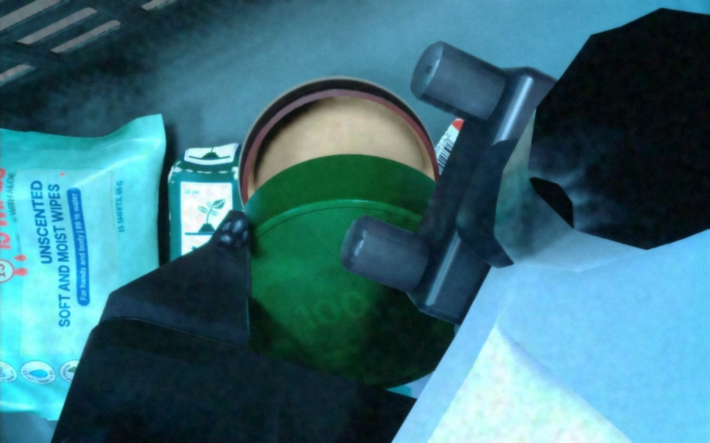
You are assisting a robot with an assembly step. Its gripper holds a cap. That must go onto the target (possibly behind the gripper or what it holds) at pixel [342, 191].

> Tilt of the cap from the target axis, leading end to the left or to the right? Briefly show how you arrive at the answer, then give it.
Leading end at [352, 258]
20 mm back along its center line: [350, 306]
If it were straight, that would be at [356, 280]
The difference has a component of 6.1 px to the left
At about 3.93 px/mm, that's 6.1 / 3.93 = 1.6 mm
Its back end leans asin(1.6 / 20) = 5° that way, so its leading end points to the right
=> Right

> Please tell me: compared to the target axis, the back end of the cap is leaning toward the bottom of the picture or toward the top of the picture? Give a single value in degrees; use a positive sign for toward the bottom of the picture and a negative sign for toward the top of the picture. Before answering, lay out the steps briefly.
Leading end at [352, 258]
20 mm back along its center line: [350, 306]
If it were straight, that would be at [356, 280]
The difference has a component of 28.6 px toward the bottom of the picture
At about 3.74 px/mm, that's 28.6 / 3.74 = 7.6 mm
Its back end leans asin(7.6 / 20) = 22° that way, so its leading end points toward the top of the picture
=> 22

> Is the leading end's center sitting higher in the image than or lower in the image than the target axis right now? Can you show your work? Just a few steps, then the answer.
Leading end at [352, 258], target at [342, 191]
Gap along the axis ≈ 14.0 mm
Pushed straight on, it lands at [349, 245]
Its miss has a component of 54.4 px toward the bottom of the picture
Scale that way ≈ 3.25 px/mm
Offset = 54.4 / 3.25 = 16.7 mm
=> Lower

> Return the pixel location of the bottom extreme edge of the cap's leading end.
[353, 342]

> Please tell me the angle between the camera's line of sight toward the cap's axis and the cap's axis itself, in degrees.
38

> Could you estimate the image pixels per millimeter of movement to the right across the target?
3.4
